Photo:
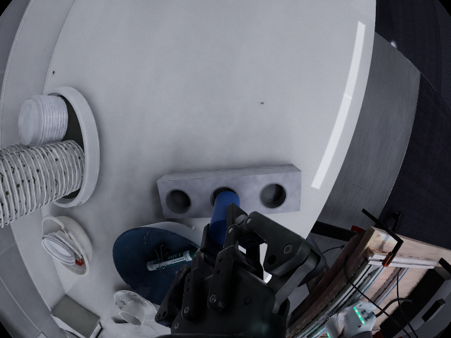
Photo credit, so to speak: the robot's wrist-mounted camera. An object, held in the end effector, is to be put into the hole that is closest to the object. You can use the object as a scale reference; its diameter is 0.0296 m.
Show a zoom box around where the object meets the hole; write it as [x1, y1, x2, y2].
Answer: [180, 160, 280, 260]
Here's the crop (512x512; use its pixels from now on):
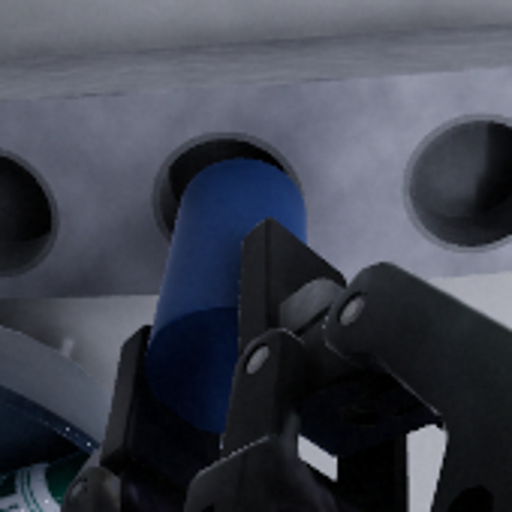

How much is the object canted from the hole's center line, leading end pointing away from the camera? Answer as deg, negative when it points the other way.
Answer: -5

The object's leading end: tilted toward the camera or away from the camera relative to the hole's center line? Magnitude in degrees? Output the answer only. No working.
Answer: Toward, 5°

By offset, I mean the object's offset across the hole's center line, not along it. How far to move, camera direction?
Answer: 1.7 mm toward the camera.

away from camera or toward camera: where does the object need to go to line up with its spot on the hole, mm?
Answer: toward camera, 1.7 mm

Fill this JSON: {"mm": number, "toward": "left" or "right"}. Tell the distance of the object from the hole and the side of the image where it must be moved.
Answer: {"mm": 4.0, "toward": "left"}

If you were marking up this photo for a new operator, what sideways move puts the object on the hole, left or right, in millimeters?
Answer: Left, 4.0 mm

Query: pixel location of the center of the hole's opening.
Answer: (227, 203)

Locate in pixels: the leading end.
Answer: (242, 214)

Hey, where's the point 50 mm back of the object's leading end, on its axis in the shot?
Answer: (229, 341)

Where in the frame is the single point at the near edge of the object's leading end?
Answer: (252, 158)

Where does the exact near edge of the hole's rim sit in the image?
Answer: (236, 139)

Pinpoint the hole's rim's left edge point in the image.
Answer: (160, 192)

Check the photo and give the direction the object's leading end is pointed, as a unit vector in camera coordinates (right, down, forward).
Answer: [0.06, -0.32, 0.95]

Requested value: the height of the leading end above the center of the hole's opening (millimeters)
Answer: 1.3 mm

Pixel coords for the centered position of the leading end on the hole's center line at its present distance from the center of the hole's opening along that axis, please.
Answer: (226, 205)

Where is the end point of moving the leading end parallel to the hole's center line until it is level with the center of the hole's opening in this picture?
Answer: (242, 212)
